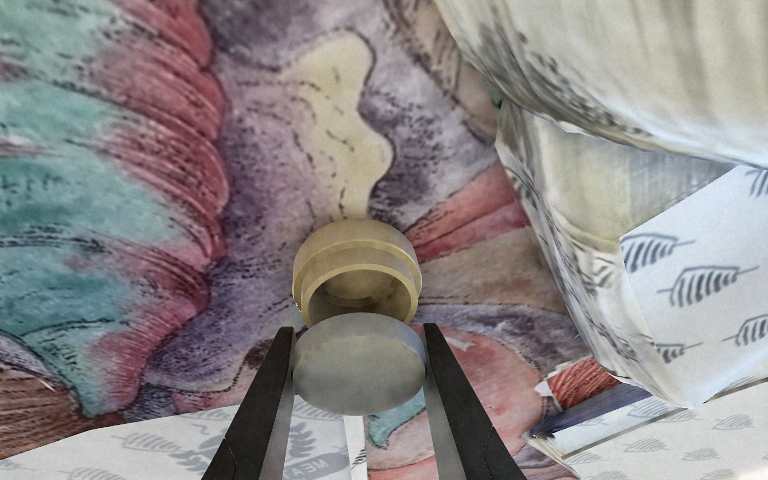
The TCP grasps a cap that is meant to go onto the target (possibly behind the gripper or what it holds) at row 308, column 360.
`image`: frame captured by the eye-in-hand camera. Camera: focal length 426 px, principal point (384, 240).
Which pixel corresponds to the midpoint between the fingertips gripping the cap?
(353, 331)
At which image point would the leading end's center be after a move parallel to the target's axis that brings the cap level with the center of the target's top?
(358, 344)
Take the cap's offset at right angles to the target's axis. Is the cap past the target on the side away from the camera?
Yes
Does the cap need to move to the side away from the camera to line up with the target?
No
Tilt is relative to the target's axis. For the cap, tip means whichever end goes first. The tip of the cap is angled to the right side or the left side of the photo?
It is angled to the right side.
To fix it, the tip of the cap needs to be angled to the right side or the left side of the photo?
It needs to be angled to the left side.
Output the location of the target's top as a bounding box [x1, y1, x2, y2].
[300, 263, 418, 345]
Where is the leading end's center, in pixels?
(359, 356)
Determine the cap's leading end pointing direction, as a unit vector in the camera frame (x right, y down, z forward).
[-0.06, -0.61, 0.79]
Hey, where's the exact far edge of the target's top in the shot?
(363, 345)
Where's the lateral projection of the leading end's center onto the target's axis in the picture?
(361, 319)
